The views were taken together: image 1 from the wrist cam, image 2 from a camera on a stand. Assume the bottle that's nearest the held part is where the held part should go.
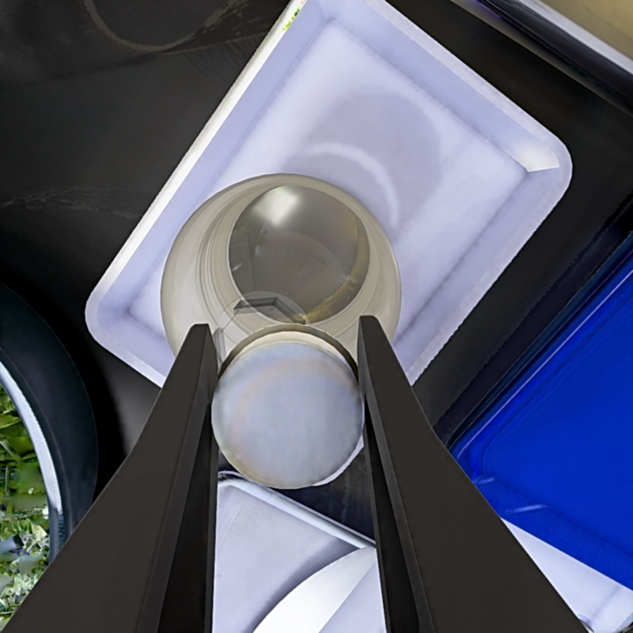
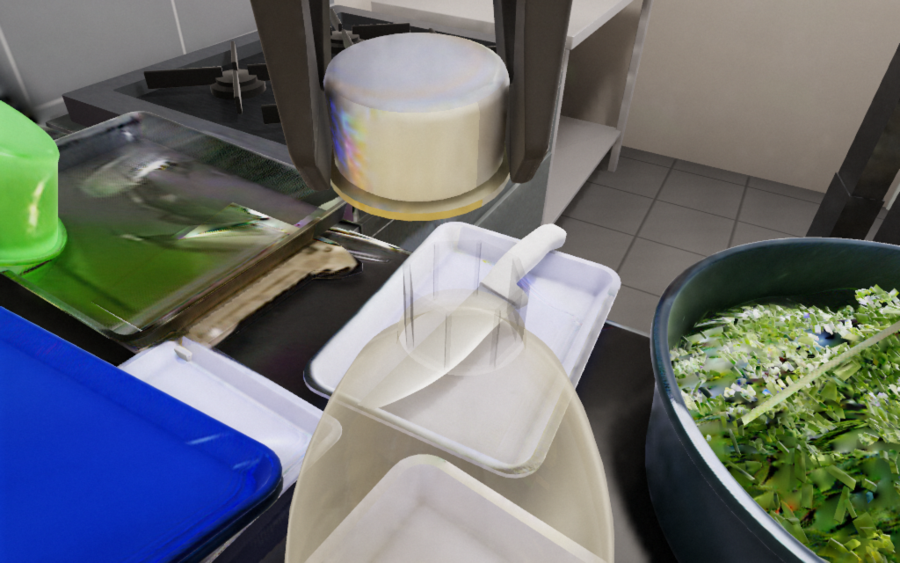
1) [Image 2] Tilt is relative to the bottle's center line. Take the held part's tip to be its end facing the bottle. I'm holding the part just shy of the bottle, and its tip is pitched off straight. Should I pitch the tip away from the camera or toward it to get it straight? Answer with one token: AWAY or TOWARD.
TOWARD
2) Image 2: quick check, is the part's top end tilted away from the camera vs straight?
no
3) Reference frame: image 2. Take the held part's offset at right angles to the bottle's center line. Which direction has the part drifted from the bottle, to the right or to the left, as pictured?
It has drifted to the left.
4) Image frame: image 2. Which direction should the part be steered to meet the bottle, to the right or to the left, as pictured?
It should be steered to the right.
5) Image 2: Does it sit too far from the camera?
Yes.
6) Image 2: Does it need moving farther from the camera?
No.
